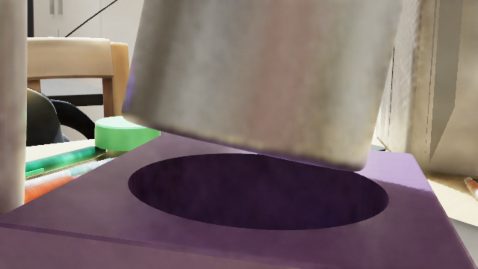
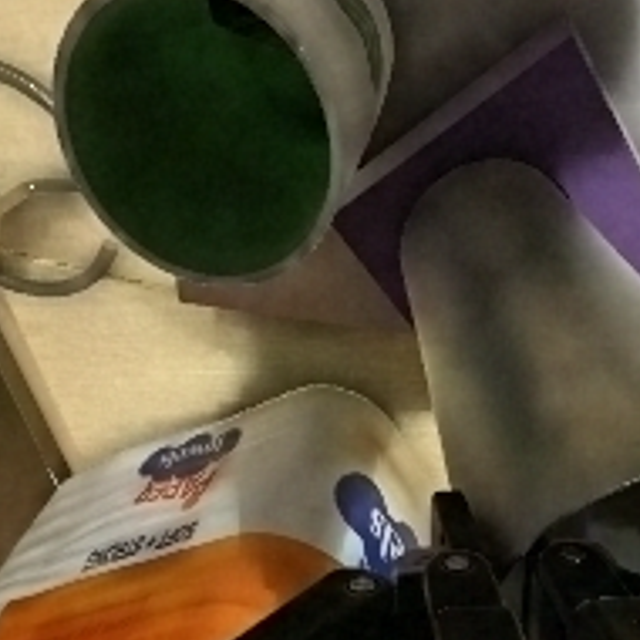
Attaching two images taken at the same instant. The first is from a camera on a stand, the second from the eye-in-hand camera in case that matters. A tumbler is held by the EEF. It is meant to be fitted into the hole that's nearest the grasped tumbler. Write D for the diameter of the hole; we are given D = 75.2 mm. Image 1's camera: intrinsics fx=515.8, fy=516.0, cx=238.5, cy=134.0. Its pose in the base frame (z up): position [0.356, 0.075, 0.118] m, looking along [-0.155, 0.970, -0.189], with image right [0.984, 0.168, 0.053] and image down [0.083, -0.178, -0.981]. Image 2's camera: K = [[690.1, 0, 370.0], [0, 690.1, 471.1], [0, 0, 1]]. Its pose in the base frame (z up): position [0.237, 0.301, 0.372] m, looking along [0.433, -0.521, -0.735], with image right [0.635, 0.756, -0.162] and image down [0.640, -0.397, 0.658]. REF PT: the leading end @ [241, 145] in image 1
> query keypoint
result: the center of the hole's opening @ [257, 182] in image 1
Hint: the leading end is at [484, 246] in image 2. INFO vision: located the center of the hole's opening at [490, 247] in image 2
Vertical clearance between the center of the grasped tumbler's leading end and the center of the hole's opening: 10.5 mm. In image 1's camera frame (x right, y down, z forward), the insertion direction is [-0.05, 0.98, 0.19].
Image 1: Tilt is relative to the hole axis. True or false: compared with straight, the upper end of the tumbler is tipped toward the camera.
False
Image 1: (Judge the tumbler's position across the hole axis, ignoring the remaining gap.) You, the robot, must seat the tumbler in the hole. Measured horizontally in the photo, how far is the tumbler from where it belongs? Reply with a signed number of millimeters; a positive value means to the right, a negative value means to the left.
-5.3 mm
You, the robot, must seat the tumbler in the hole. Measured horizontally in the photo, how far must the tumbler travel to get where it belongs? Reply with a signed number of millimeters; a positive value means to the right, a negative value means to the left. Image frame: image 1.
+5.3 mm
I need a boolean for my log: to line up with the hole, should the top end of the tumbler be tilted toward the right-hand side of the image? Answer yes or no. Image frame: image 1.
no
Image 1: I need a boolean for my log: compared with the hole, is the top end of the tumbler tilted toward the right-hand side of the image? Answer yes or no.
yes
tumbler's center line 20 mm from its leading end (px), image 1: [256, 79]
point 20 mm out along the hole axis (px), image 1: [261, 116]
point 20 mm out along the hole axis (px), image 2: [489, 267]
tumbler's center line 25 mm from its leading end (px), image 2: [497, 271]
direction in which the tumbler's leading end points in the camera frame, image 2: [-0.08, -0.64, 0.76]
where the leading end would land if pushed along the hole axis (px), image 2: [485, 236]
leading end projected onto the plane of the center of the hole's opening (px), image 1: [239, 180]
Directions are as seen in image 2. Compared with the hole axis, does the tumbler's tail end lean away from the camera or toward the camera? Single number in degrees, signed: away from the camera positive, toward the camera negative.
-1.3
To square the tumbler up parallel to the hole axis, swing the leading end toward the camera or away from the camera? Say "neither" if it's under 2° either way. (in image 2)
neither
